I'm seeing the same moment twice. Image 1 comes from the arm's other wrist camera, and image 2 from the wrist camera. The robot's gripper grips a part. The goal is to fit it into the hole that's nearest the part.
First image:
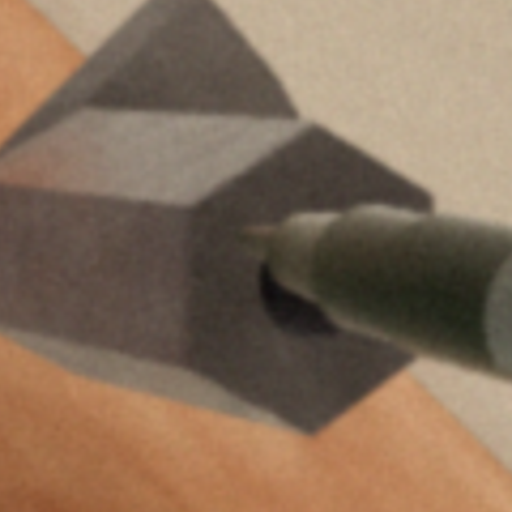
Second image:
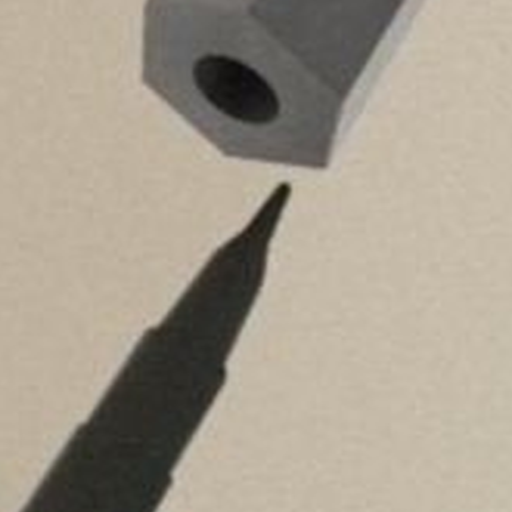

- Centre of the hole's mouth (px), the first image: (316, 279)
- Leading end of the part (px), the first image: (239, 236)
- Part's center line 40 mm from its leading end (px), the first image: (479, 294)
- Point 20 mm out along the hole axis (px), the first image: (433, 297)
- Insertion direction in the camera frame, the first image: [-0.61, 0.04, 0.79]
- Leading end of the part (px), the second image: (289, 180)
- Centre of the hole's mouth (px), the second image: (235, 90)
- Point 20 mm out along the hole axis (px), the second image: (135, 235)
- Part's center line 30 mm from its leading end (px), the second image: (147, 416)
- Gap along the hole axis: 4.4 mm
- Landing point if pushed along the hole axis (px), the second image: (308, 150)
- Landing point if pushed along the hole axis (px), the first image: (216, 233)

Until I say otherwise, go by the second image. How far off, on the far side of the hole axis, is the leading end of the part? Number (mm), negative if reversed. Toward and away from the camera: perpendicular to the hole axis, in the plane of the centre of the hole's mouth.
2.2

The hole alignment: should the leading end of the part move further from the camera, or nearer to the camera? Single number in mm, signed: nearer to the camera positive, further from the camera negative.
2.2

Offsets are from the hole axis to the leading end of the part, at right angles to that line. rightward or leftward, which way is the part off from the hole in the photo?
rightward

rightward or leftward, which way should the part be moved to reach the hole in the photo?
leftward

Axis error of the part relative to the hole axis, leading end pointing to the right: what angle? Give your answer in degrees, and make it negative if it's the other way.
-1

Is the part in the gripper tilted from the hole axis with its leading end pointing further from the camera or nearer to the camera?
Further

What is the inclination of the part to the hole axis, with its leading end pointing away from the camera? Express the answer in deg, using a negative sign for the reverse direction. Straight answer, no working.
2

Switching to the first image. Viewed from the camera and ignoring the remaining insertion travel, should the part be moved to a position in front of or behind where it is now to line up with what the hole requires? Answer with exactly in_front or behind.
behind

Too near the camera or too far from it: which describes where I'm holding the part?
Too near the camera.
